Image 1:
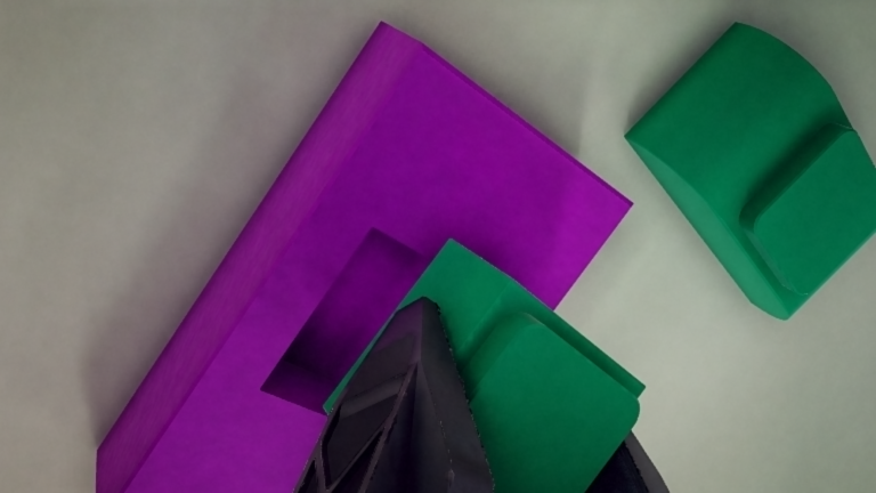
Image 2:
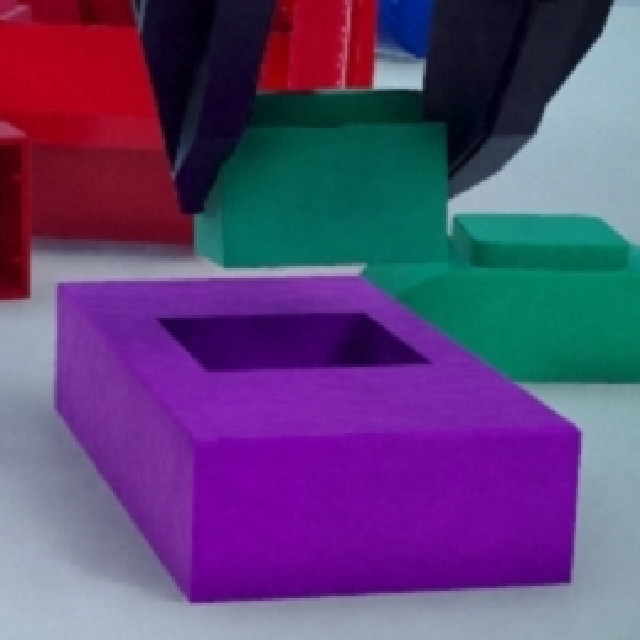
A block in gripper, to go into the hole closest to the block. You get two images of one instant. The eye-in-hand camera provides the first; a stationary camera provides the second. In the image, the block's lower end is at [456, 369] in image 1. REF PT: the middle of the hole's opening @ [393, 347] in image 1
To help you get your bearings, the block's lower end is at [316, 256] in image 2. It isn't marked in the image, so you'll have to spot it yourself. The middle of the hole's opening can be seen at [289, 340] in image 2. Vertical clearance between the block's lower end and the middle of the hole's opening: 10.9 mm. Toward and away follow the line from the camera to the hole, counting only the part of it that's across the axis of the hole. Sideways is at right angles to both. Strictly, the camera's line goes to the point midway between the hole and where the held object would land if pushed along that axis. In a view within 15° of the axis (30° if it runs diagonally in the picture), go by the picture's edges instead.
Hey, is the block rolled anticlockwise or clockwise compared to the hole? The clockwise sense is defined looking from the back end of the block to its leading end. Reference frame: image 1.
clockwise

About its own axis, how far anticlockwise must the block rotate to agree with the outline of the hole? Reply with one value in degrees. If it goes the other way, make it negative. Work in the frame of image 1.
6.5

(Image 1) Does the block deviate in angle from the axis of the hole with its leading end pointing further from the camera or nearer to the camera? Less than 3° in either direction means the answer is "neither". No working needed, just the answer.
further

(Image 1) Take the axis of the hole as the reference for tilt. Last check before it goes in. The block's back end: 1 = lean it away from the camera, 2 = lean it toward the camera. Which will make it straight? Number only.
1

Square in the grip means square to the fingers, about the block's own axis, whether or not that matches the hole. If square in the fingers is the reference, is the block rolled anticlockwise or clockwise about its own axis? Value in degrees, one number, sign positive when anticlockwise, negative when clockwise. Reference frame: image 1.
-5.5

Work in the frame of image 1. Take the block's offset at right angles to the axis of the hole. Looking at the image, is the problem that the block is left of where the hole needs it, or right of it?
It's right of it.

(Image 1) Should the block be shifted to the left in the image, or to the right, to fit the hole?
It should be shifted to the left.

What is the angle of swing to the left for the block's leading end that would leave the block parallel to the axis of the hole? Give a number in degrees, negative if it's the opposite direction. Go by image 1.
-6.2

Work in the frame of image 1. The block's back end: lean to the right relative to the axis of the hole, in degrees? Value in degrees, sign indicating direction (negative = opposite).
6.2
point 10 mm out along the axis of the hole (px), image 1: [413, 380]
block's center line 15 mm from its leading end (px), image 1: [503, 415]
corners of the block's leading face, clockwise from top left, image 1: [449, 237], [574, 336], [463, 485], [321, 406]
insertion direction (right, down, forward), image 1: [-0.36, -0.40, 0.84]
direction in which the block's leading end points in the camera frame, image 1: [-0.41, -0.29, 0.86]
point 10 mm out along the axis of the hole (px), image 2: [292, 270]
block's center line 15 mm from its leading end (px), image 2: [314, 150]
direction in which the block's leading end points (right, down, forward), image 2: [0.03, 0.99, 0.14]
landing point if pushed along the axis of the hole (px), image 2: [313, 331]
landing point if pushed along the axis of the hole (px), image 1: [432, 334]
